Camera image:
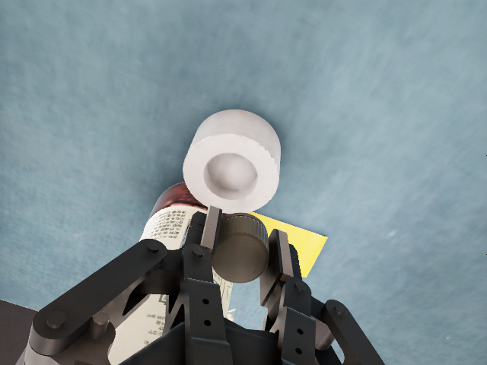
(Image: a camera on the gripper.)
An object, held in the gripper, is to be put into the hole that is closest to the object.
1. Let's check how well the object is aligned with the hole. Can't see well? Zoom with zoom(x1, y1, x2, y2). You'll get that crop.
zoom(130, 150, 320, 340)
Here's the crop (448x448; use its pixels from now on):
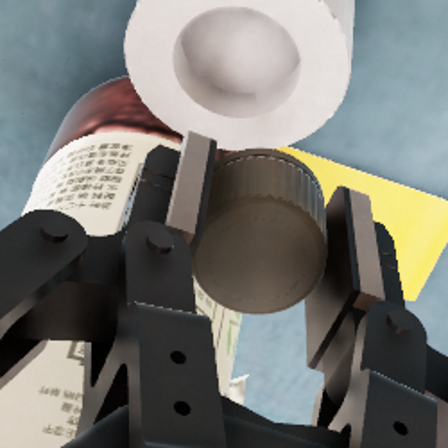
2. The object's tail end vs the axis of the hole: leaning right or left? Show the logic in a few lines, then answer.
Leading end at (259, 207)
10 mm back along its center line: (258, 233)
If it were straight, that would be at (254, 239)
The difference has a component of 2.9 px right
At about 4.64 px/mm, that's 2.9 / 4.64 = 0.6 mm
Its tail end leans asin(0.6 / 10) = 3° that way, so its leading end points left
=> right
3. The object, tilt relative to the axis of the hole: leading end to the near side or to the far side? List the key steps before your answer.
If it were straight, the object would be seen about 44° from end-on
It's seen about 33° from end-on
Its tail end leans 44 - 33 = 11° to the near side, so its leading end points to the far side
=> far side
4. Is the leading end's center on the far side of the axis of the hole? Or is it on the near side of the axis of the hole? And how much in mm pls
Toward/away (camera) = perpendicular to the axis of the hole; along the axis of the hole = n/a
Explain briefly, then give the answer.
Leading end at (259, 207), hole at (236, 64)
Gap along the axis ≈ 31.1 mm
Pushed straight in, it lands at (273, 122)
Its miss has a component of 49.9 px to the far side
Scale that way ≈ 3.25 px/mm
Offset = 49.9 / 3.25 = 15.4 mm
=> far side, 15.4 mm
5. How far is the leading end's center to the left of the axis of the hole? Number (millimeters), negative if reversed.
-11.6
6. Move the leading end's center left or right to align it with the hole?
left
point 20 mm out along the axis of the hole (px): (224, 114)
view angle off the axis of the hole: 35 degrees
